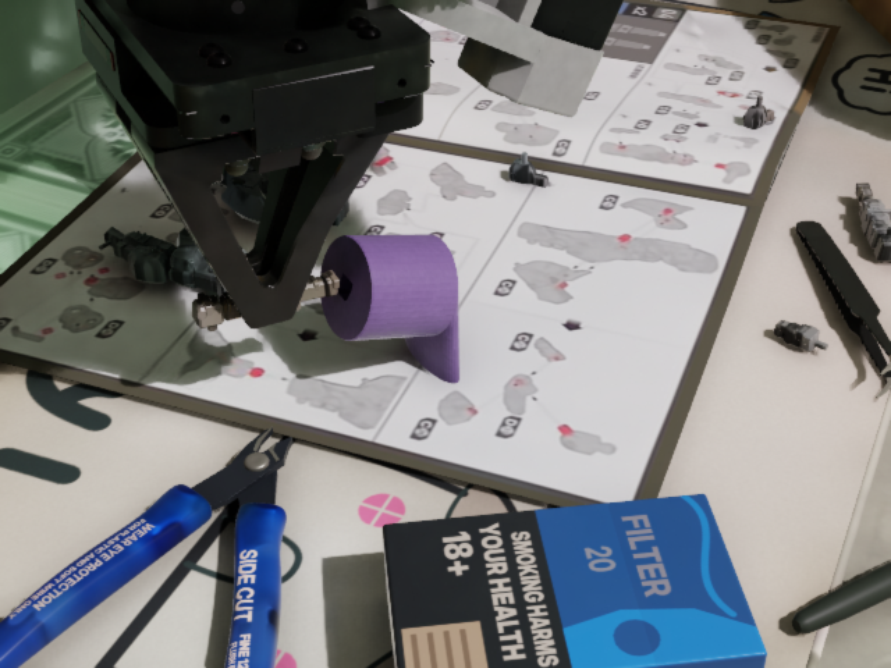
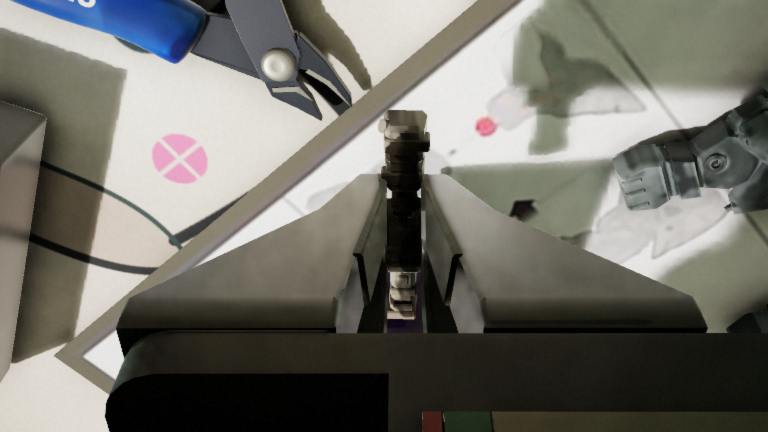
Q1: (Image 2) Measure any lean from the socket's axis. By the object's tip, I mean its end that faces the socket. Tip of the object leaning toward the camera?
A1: Yes
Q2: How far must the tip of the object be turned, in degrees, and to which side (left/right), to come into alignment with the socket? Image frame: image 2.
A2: 5 degrees, right
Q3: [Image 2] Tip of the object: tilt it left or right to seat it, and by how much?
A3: Right by 5°
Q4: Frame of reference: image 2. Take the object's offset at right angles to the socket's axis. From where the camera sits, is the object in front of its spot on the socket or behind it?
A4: in front
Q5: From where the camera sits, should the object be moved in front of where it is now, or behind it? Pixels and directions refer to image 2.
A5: behind
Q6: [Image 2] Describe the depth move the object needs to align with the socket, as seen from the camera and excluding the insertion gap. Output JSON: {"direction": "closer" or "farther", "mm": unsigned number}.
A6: {"direction": "farther", "mm": 0.7}
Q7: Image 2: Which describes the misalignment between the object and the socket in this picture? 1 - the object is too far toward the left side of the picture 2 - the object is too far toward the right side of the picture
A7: 2
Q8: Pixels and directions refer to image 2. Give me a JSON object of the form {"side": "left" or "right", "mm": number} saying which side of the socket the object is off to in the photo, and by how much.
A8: {"side": "right", "mm": 2.4}
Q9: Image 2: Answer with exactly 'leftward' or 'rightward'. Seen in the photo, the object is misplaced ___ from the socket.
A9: rightward
